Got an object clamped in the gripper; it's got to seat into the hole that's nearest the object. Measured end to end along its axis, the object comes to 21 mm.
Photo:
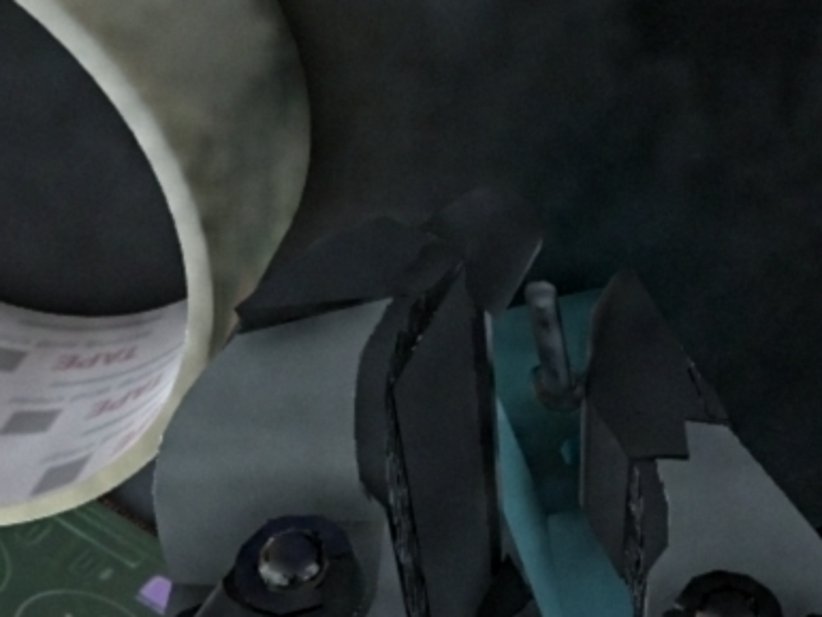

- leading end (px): (560, 392)
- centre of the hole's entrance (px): (594, 451)
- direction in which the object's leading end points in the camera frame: [0.13, 0.61, 0.78]
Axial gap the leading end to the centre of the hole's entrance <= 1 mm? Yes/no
no
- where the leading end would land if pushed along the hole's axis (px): (565, 433)
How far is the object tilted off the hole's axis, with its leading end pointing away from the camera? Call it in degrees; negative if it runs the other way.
20
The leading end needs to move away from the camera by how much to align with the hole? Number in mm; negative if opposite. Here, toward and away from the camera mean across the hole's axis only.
-5
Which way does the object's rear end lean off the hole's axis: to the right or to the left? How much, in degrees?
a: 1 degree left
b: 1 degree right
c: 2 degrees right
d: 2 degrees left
d
